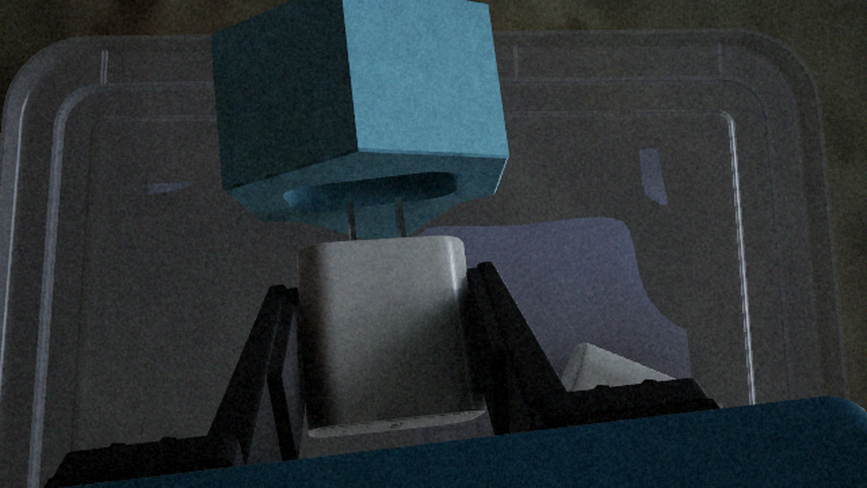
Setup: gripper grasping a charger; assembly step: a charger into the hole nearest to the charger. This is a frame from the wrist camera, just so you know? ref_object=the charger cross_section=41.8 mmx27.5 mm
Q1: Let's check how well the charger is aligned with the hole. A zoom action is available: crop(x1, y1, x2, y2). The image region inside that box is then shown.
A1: crop(190, 90, 570, 470)
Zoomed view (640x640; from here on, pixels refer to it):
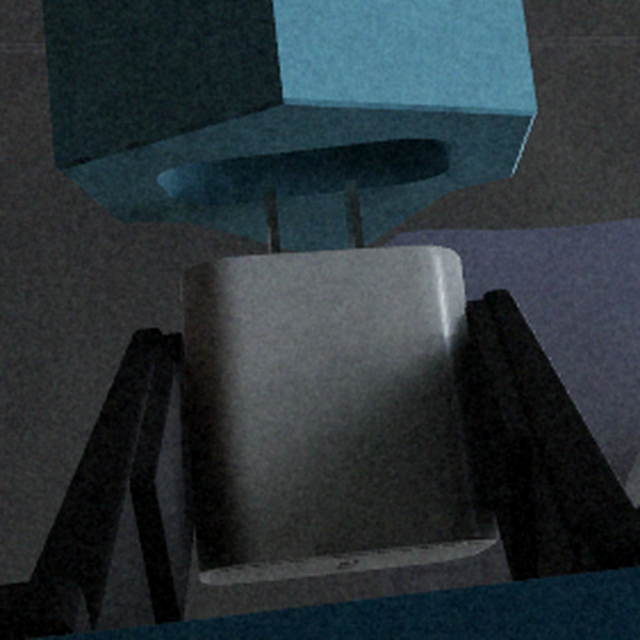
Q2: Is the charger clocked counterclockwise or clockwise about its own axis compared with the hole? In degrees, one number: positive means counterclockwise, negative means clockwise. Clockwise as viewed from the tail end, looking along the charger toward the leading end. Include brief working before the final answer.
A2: Across its leading end, its midline runs from (264, 186) to (353, 182)
Matched to the hole, that would run from (264, 189) to (353, 179)
So it's rolled about 10° clockwise
=> -10
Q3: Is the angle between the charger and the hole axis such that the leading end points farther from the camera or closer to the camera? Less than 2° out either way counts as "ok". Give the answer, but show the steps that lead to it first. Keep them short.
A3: If it were straight, the charger would be seen about 77° from end-on
It's seen about 68° from end-on
Its tail end leans 77 - 68 = 9° closer to the camera, so its leading end points farther from the camera
=> farther
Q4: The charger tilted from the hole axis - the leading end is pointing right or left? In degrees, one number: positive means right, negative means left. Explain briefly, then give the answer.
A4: Leading end at (309, 184)
50 mm back along its center line: (341, 504)
If it were straight, that would be at (344, 506)
The difference has a component of 2.9 px left
At about 6.8 px/mm, that's 2.9 / 6.8 = 0.4 mm
Its tail end leans asin(0.4 / 50) = 0° that way
=> 0
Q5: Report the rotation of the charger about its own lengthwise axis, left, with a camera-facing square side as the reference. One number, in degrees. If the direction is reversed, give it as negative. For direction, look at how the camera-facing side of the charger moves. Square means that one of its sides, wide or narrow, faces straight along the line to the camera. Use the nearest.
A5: -7
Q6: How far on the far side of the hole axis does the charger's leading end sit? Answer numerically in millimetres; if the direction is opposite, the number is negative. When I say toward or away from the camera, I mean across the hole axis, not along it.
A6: 5.7
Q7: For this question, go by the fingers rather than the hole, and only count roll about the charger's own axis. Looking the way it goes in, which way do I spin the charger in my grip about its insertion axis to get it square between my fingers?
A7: Counterclockwise
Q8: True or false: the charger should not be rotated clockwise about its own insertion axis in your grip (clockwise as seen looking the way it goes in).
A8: True
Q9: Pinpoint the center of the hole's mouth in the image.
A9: (308, 174)
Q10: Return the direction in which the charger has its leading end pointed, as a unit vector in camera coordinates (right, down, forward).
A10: [-0.12, -0.94, 0.31]
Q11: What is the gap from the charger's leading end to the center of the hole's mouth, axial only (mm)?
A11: 0.3 mm
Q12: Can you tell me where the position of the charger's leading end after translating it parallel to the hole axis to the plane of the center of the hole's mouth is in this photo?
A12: (309, 182)
